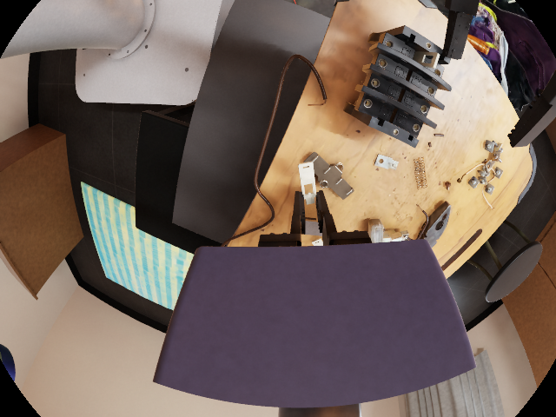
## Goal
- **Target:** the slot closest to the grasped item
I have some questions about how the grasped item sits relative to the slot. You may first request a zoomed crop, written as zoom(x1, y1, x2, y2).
zoom(280, 130, 380, 230)
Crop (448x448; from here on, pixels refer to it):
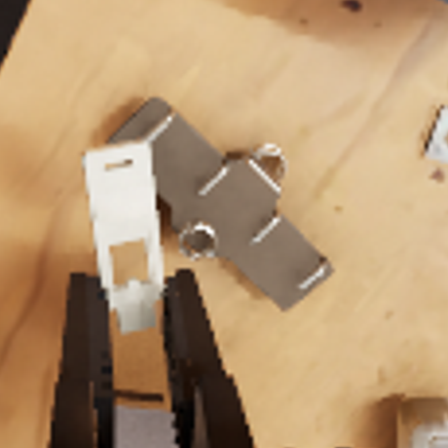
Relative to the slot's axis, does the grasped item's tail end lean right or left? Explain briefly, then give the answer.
Leading end at (137, 327)
30 mm back along its center line: (120, 192)
If it were straight, that would be at (158, 190)
The difference has a component of 37.2 px left
At about 5.42 px/mm, that's 37.2 / 5.42 = 6.9 mm
Its tail end leans asin(6.9 / 30) = 13° that way, so its leading end points right
Final answer: left
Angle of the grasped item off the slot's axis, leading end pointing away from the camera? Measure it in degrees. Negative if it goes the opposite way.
3
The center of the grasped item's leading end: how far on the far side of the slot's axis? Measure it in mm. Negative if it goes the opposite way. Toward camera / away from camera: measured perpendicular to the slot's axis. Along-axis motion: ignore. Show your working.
Leading end at (137, 327), slot at (131, 395)
Gap along the axis ≈ 12.7 mm
Pushed straight in, it lands at (128, 379)
Its miss has a component of 14.9 px farther from the camera
Scale that way ≈ 2.78 px/mm
Offset = 14.9 / 2.78 = 5.4 mm
Final answer: 5.4
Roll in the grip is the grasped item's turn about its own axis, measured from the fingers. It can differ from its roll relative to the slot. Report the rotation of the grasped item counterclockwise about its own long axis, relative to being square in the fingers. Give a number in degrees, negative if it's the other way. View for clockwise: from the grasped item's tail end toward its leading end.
10
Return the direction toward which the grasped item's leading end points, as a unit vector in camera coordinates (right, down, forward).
[0.18, 0.82, 0.54]
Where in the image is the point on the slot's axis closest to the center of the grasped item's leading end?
(141, 342)
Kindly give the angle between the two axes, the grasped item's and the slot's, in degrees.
14
